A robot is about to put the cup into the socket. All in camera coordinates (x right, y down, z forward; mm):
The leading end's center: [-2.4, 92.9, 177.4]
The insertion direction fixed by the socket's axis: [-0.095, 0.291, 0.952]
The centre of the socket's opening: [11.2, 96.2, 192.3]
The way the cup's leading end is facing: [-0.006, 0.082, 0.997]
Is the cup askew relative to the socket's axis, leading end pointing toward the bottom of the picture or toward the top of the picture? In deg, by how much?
12 deg up
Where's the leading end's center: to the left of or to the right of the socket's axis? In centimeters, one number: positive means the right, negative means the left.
-1.50
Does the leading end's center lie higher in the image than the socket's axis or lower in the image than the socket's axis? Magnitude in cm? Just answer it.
0.12 cm lower
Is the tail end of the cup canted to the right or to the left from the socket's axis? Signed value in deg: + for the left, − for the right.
5
